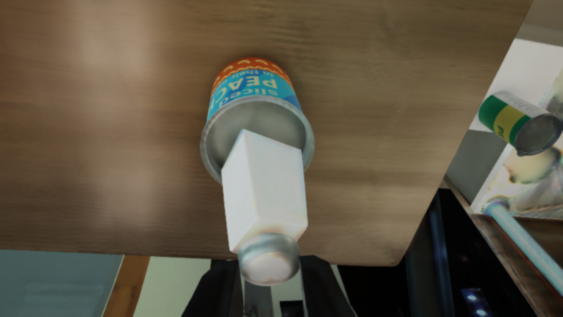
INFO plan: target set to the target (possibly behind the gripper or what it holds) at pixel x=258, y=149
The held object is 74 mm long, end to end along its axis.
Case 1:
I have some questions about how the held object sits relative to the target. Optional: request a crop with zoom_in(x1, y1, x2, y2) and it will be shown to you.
zoom_in(60, 10, 360, 310)
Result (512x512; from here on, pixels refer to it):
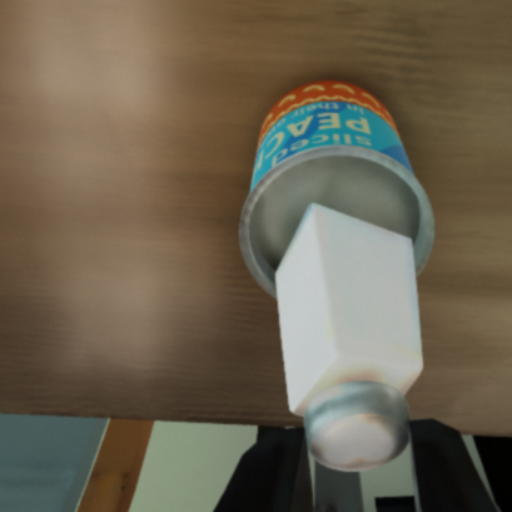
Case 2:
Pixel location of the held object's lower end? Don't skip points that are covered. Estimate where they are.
[341, 256]
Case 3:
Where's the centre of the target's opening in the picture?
[338, 238]
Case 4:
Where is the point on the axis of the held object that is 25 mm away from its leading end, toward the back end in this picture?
[347, 308]
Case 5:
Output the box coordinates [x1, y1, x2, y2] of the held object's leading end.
[271, 200, 412, 303]
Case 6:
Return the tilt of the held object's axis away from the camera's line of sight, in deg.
40
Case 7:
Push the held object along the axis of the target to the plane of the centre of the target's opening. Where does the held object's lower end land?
[340, 247]
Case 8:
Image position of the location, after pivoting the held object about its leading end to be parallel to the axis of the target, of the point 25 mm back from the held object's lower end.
[345, 300]
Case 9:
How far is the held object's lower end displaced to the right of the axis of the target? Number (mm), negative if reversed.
+0.3
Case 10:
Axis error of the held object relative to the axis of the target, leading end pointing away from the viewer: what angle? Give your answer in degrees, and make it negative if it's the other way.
-7
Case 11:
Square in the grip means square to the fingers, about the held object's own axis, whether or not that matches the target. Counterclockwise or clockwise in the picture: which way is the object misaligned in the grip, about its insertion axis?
clockwise
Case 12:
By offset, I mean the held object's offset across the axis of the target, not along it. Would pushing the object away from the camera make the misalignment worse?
Yes
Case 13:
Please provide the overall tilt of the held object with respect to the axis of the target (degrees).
7
